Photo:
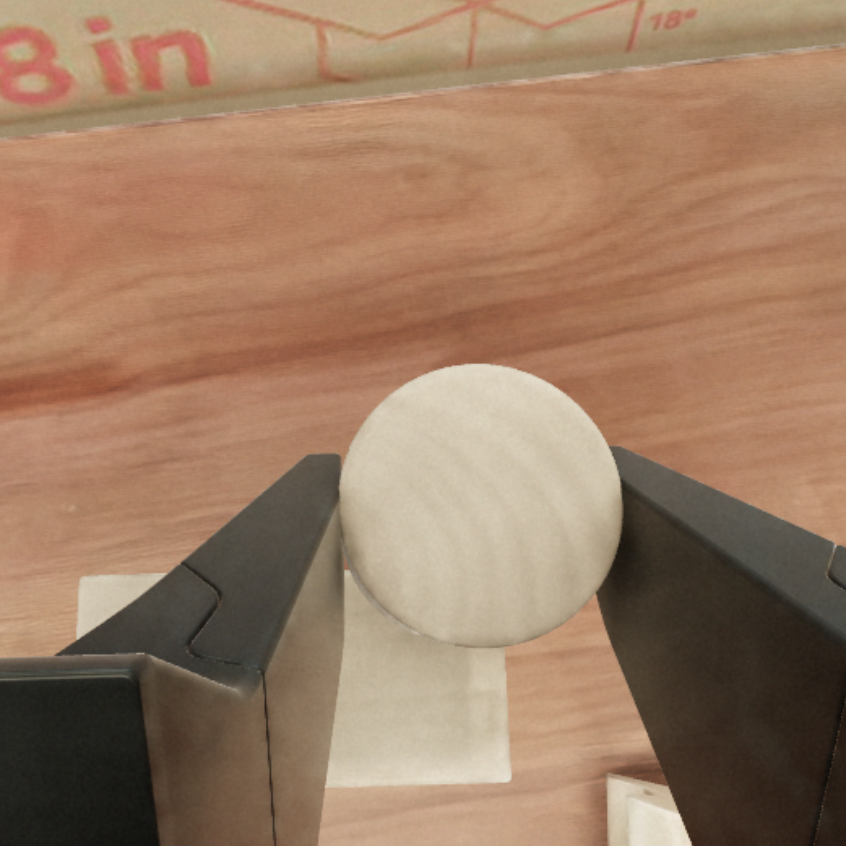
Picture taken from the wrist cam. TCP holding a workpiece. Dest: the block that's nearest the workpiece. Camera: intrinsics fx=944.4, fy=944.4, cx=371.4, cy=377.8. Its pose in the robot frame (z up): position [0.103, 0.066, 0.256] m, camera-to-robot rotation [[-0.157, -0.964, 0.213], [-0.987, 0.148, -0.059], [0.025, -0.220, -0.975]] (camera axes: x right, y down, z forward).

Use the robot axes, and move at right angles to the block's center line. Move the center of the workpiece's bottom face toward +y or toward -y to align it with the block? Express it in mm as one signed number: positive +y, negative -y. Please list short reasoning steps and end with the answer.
Move to the right ≈ -21.4 mm, along [-0.16, -0.99, 0.00]
Move toward the bottom of the picture ≈ 20.0 mm, along [-0.99, 0.16, 0.00]
y: -21.4 × -0.99 + 20.0 × 0.16 = 24.4 mm
Answer: +24.4

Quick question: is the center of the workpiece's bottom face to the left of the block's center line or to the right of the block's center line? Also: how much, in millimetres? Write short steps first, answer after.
Leading end at (451, 527), block at (291, 677)
Gap along the axis ≈ 14.5 mm
Pushed straight on, it lands at (440, 534)
Its miss has a component of 149.4 px to the right
Scale that way ≈ 6.97 px/mm
Offset = 149.4 / 6.97 = 21.4 mm
Answer: 21.4 mm right

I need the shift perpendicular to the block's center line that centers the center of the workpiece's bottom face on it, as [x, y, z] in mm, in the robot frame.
[-16.4, 24.3, 0.0]

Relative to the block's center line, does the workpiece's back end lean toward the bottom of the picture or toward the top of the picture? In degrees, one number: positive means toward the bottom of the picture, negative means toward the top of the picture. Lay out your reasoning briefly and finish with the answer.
Leading end at (451, 527)
20 mm back along its center line: (470, 514)
If it were straight, that would be at (471, 515)
The difference has a component of 1.4 px toward the top of the picture
At about 9.13 px/mm, that's 1.4 / 9.13 = 0.2 mm
Its back end leans asin(0.2 / 20) = 1° that way, so its leading end points toward the bottom of the picture
Answer: -1

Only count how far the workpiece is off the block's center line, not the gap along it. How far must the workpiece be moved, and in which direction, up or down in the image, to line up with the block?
20.0 mm down

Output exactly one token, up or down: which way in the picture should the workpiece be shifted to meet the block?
down

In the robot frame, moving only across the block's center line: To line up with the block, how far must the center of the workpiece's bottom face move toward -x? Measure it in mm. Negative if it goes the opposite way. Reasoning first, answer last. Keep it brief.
Move to the right ≈ -21.4 mm, along [-0.16, -0.99, 0.00]
Move toward the bottom of the picture ≈ 20.0 mm, along [-0.99, 0.16, 0.00]
x: -21.4 × -0.16 + 20.0 × -0.99 = -16.4 mm
Answer: +16.4

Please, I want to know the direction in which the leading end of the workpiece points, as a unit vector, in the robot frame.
[-0.01, 0.00, -1.00]
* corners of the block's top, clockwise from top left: (76, 574), (502, 565), (513, 784), (66, 797)
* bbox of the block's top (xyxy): [66, 565, 513, 797]
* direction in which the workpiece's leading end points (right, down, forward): [-0.02, 0.23, 0.97]
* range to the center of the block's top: 14.0 cm
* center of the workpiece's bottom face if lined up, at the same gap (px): (284, 688)
